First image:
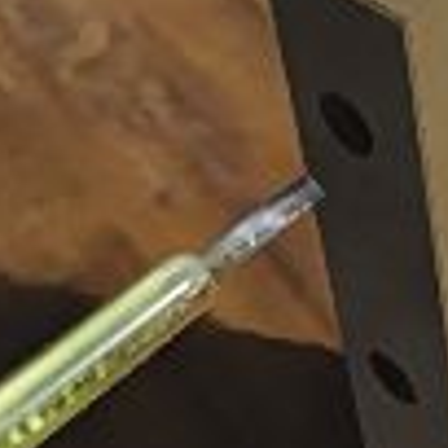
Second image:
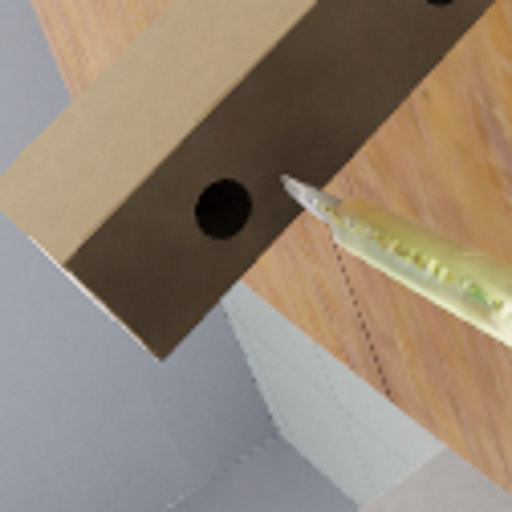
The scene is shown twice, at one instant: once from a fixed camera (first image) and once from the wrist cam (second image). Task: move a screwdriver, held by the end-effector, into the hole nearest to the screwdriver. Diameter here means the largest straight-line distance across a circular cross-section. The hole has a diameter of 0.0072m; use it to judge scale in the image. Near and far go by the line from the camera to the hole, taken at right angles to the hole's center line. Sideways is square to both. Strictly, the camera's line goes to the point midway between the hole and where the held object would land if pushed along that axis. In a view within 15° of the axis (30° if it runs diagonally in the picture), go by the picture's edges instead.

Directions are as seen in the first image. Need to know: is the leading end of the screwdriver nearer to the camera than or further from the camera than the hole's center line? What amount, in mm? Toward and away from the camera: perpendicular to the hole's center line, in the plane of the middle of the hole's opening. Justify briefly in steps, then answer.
The first image: leading end at (315, 183), hole at (346, 123)
The second image: leading end at (287, 185), hole at (223, 209)
Let g be the gap along the axis, d the offset away from the first image's camera, and s the offset downward in the first image
s ≈ 2.6 mm
In the first image it looks 5.7 mm out along the axis: 0.91 g + 0.42 d = 5.7
In the second image it looks -6.1 mm across the axis (down is positive): -0.6 d - 0.8 s = -6.1
Solving: g = 3.2 mm, d = 6.7 mm
Answer: Further, 6.7 mm
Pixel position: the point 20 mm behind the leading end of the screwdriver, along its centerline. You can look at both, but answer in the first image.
(149, 311)
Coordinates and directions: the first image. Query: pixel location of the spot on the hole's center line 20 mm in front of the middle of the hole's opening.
(177, 254)
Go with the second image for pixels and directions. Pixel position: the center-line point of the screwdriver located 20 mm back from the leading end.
(377, 234)
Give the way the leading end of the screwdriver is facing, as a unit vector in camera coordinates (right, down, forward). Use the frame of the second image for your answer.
[-0.55, -0.11, 0.83]
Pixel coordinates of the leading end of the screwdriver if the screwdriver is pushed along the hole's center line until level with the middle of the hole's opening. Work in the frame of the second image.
(274, 178)
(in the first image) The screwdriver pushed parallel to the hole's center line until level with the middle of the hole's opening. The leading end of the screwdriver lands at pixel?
(340, 164)
